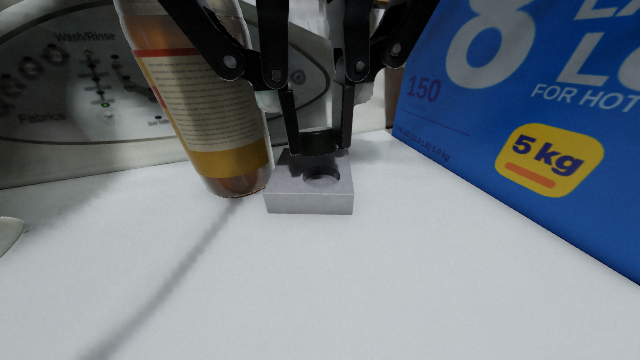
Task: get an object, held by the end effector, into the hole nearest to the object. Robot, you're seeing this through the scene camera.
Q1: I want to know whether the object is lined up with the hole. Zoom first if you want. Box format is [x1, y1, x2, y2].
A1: [240, 110, 360, 230]
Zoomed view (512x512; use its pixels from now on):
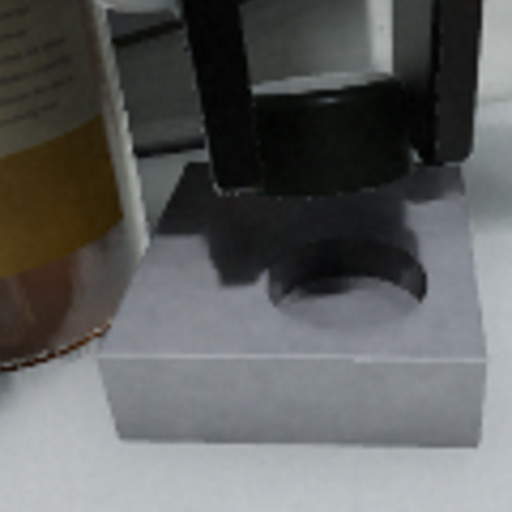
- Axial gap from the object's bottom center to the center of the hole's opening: 22.1 mm

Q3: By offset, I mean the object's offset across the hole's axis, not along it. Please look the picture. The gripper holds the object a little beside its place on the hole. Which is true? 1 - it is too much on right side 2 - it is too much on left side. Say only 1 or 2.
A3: 2

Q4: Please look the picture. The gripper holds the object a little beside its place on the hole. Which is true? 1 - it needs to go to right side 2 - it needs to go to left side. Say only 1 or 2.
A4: 1

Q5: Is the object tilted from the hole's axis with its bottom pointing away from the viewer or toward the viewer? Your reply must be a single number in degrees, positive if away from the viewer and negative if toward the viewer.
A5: -16

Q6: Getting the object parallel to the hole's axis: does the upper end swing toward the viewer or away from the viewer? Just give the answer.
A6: Toward
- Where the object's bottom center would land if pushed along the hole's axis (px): (333, 284)

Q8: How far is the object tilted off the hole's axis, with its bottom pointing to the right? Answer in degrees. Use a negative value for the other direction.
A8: 4

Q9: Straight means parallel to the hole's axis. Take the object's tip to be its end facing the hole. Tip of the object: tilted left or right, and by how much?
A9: Right by 4°
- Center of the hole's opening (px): (347, 280)
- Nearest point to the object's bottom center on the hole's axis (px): (343, 173)
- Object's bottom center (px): (328, 176)
